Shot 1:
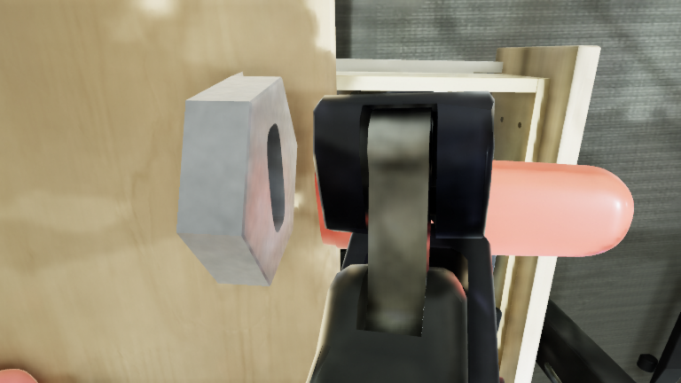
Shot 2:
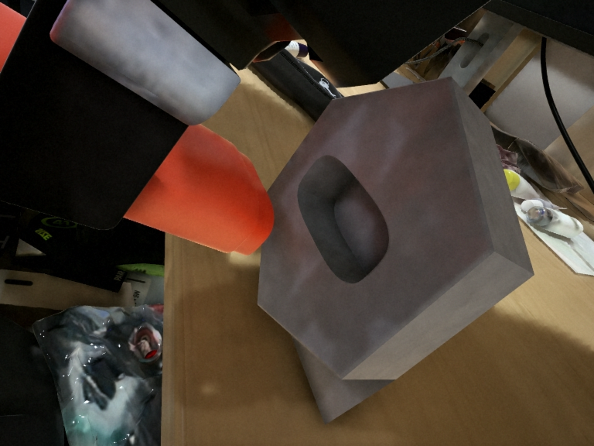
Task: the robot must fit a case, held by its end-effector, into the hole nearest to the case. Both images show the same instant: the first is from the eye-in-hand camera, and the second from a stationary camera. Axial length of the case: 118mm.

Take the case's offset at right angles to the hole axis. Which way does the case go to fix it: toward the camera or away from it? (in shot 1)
Toward the camera, 23.0 mm.
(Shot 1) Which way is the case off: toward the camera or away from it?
Away from the camera, 23.0 mm.
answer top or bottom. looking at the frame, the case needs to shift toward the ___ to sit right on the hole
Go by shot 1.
top
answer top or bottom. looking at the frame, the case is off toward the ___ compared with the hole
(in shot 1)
bottom
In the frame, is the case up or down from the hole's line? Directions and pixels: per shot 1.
It's down from the line in the frame.
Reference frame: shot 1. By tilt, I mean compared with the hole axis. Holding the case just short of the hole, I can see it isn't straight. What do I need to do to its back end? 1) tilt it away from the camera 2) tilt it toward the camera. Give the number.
1
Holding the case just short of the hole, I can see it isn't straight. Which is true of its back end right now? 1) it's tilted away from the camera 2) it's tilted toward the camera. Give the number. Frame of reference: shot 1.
2
